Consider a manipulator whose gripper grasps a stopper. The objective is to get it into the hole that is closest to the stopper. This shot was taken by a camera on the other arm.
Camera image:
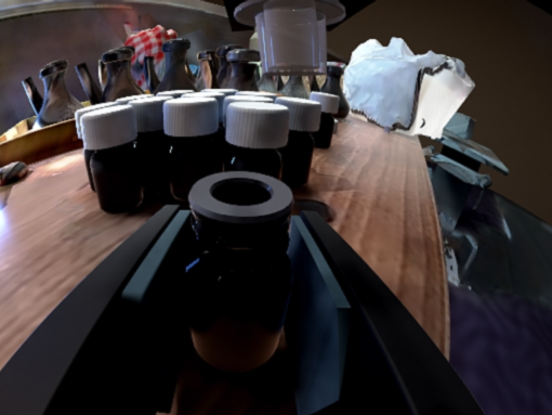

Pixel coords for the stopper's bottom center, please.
(294, 74)

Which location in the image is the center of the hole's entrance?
(241, 190)

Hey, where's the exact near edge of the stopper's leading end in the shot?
(297, 71)

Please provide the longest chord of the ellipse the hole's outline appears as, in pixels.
61 px

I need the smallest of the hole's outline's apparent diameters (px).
26 px

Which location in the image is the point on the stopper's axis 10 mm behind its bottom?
(290, 16)

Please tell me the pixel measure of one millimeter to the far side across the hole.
2.4

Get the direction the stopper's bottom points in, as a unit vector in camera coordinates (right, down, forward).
[0.08, 0.83, 0.56]

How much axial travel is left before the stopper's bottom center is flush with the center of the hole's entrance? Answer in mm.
21.1 mm

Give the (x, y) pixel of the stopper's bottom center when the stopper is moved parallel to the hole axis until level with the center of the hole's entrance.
(281, 191)

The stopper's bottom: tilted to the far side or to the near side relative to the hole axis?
near side

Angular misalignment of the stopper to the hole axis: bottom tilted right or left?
right

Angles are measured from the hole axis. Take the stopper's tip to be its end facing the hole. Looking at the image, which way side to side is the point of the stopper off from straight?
Right

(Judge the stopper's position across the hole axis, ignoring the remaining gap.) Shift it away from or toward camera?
Toward

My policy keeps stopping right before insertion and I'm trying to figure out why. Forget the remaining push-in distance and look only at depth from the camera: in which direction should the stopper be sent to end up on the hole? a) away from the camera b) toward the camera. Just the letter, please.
b
